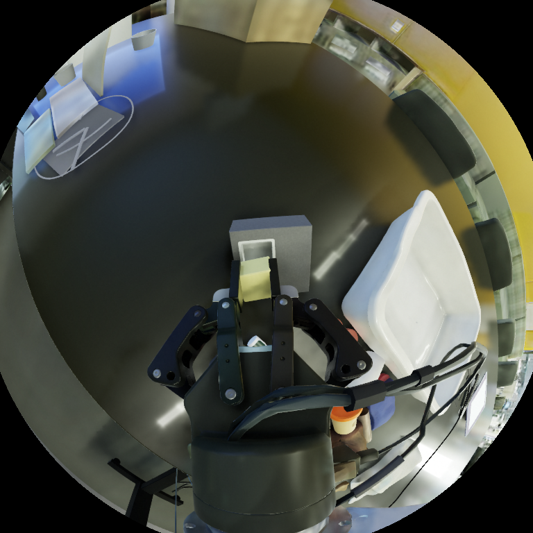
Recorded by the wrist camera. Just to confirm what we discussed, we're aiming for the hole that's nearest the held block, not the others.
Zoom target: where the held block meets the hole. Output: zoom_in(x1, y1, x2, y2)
zoom_in(220, 190, 320, 290)
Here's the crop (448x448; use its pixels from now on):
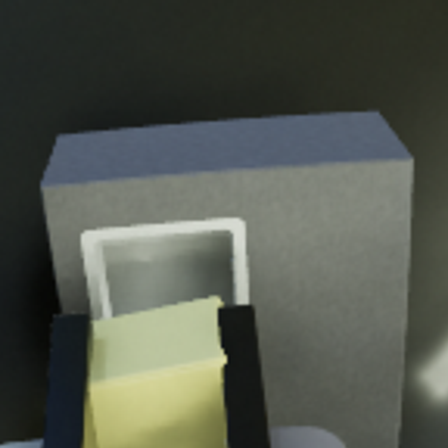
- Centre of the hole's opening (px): [168, 294]
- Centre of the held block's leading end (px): [164, 366]
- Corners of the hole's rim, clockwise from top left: [93, 240], [232, 228], [239, 345], [109, 356]
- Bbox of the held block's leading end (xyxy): [76, 292, 247, 431]
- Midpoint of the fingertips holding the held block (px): [157, 345]
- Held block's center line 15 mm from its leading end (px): [164, 412]
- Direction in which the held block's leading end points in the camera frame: [-0.04, -0.54, 0.84]
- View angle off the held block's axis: 34.5°
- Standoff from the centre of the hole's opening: 19.5 mm
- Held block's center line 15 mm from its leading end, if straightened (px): [164, 411]
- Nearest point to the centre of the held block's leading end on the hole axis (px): [169, 343]
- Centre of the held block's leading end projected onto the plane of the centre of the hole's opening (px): [164, 316]

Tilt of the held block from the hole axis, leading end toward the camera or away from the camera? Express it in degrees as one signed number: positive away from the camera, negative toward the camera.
-1.5

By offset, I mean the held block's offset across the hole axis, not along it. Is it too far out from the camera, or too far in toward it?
Too far out from the camera, 5.3 mm.

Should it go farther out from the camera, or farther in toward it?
Farther in toward the camera, 5.3 mm.

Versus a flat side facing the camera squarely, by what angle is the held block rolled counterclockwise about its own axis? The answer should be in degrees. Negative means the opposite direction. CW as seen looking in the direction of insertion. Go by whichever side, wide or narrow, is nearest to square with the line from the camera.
13.7

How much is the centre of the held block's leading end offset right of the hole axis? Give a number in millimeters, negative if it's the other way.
-1.0

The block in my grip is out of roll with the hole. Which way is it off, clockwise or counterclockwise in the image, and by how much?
Counterclockwise, by 8.0°.

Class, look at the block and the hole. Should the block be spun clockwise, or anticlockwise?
clockwise
